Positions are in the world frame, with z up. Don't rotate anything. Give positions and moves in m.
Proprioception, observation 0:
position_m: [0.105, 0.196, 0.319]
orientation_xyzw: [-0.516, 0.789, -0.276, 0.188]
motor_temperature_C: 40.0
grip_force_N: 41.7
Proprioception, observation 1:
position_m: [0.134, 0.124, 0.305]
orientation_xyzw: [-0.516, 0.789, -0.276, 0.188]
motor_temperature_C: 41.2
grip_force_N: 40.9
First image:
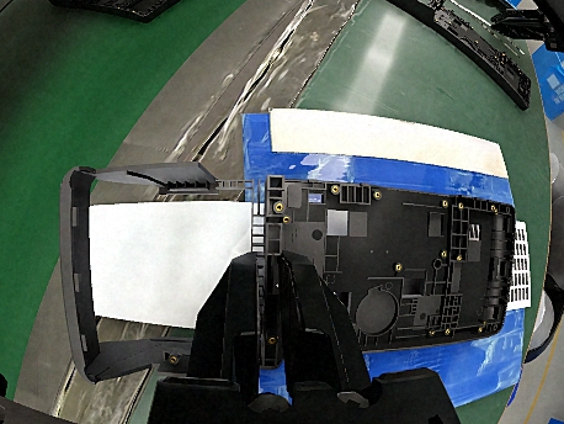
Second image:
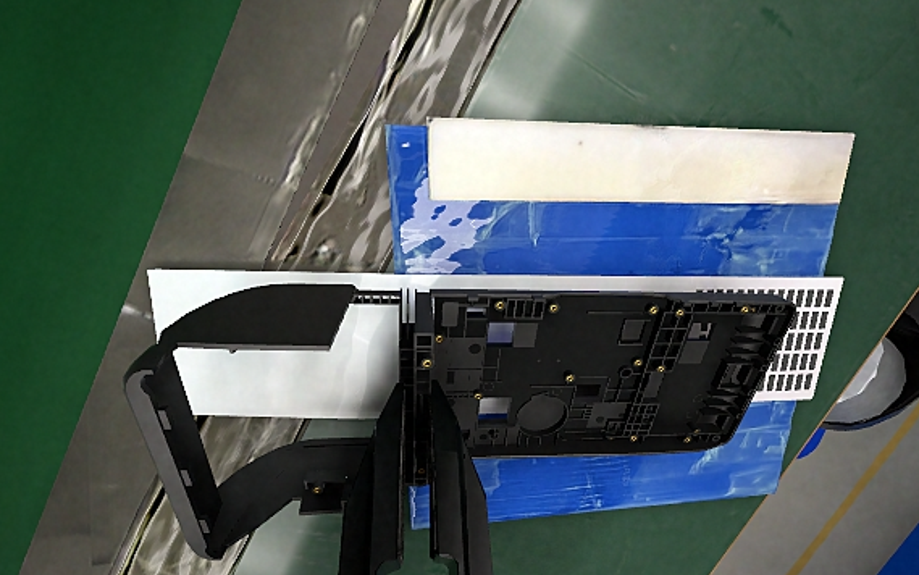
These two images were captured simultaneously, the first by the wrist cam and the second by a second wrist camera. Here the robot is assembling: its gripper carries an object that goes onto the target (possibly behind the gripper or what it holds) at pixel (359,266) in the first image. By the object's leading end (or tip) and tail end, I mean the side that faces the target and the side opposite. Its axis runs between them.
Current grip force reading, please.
40.9 N
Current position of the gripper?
[0.134, 0.124, 0.305]
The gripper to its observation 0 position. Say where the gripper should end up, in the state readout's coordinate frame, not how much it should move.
[0.105, 0.196, 0.319]
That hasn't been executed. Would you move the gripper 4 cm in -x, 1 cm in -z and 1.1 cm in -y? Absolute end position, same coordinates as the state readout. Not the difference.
[0.094, 0.113, 0.295]
